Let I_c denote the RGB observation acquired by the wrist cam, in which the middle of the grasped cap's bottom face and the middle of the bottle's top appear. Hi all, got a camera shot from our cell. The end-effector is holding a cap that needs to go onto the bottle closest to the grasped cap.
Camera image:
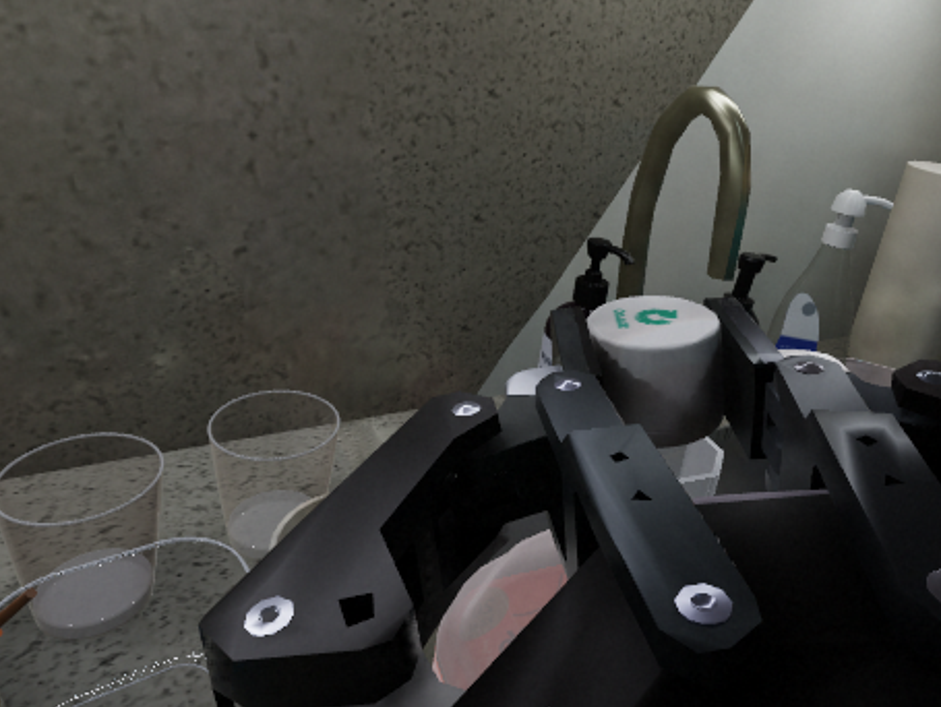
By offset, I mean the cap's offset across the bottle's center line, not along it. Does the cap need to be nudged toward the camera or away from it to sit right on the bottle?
Toward it
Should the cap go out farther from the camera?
No
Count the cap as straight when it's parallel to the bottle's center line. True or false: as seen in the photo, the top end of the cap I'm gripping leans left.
True
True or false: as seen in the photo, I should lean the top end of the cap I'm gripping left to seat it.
False
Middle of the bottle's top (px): (667, 446)
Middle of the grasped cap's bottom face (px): (651, 409)
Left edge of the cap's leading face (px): (583, 402)
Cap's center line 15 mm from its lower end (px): (652, 352)
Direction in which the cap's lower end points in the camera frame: [0.06, 0.93, 0.36]
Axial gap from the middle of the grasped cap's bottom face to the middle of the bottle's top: 7 mm
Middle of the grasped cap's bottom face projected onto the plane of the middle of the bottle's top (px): (646, 433)
